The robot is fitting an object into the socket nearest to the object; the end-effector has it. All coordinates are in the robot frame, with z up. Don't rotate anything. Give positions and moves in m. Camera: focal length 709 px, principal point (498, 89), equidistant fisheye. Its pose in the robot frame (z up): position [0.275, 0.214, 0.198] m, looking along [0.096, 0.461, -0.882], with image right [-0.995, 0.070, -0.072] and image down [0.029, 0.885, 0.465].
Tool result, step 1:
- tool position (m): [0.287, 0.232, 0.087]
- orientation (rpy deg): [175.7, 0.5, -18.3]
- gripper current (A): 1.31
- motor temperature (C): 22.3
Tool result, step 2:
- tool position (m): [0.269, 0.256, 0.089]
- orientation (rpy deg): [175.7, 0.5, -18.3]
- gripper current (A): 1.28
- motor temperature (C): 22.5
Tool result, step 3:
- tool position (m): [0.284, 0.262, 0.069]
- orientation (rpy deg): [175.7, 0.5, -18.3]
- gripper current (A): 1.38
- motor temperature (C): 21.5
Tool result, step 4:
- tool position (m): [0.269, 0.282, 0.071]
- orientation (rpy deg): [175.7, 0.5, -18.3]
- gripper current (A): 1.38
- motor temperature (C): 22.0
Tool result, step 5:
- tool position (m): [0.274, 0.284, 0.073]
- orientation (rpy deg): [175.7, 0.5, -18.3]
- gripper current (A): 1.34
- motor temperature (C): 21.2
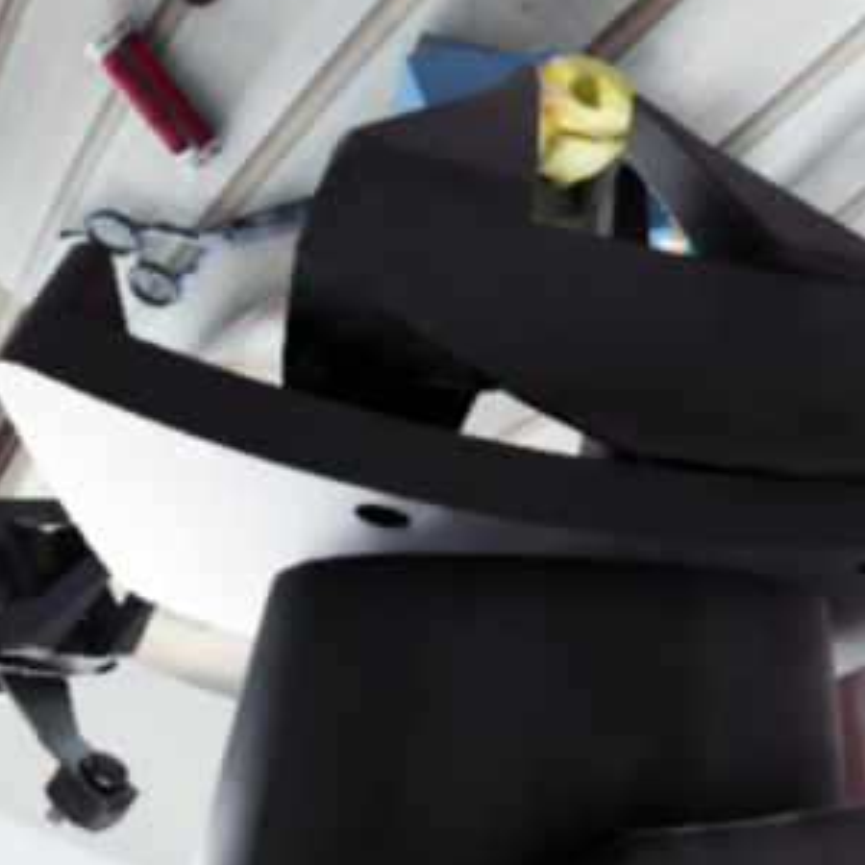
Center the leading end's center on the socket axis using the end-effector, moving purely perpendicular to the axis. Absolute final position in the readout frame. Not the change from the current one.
[0.274, 0.284, 0.073]
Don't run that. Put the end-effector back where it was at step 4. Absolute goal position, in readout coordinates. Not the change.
[0.269, 0.282, 0.071]
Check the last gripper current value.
1.34 A
